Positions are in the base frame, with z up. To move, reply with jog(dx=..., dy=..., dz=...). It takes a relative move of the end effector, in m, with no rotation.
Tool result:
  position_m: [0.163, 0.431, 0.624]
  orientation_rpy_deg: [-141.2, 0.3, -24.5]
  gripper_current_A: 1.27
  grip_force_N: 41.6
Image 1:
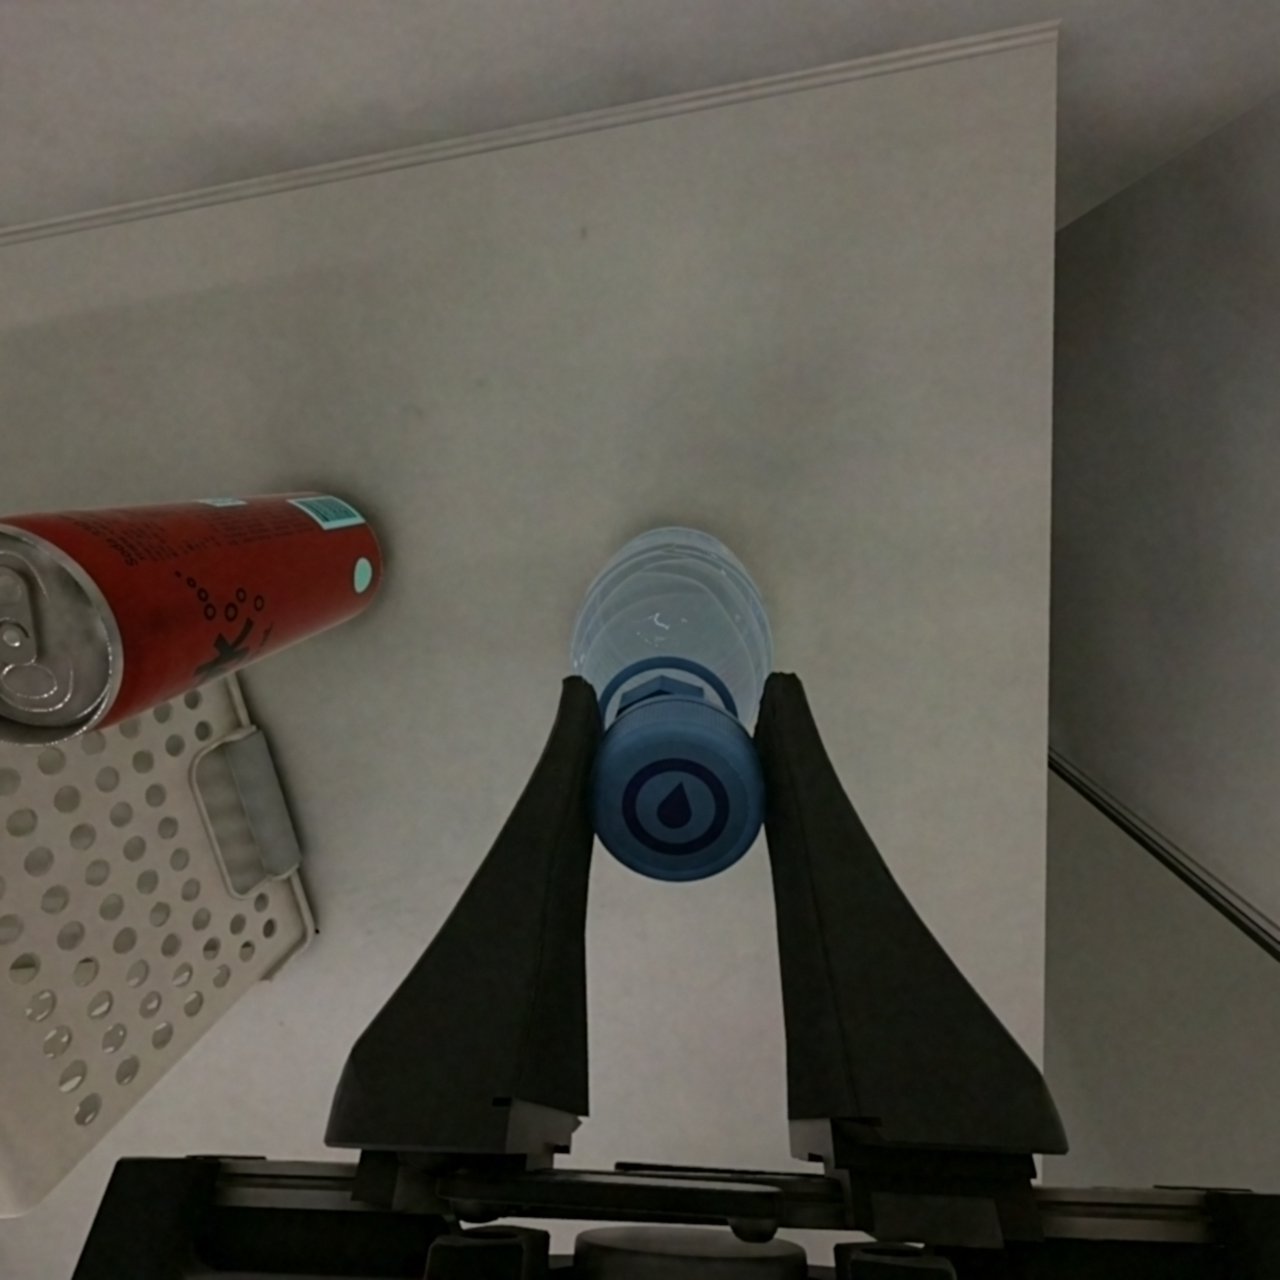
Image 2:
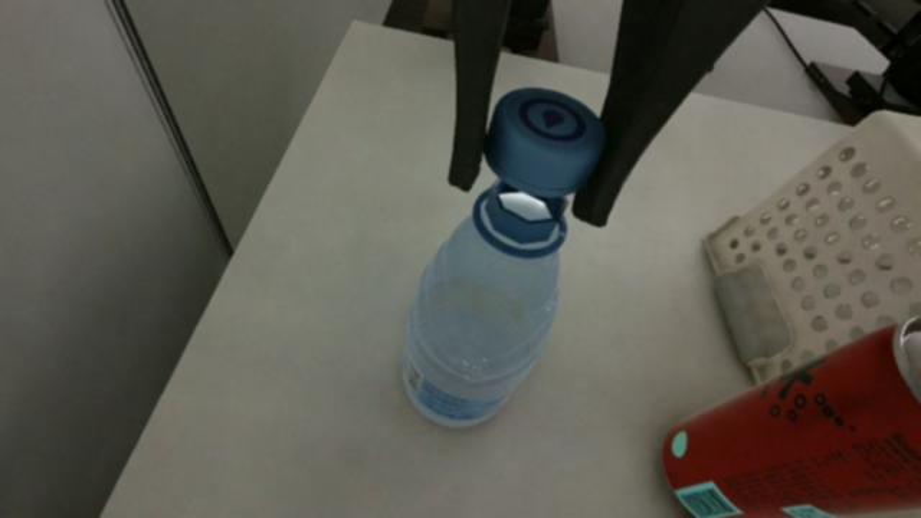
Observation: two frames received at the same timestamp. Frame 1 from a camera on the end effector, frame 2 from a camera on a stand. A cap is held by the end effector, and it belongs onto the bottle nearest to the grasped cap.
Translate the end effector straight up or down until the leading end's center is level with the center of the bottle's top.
jog(dx=0.000, dy=0.000, dz=-0.015)
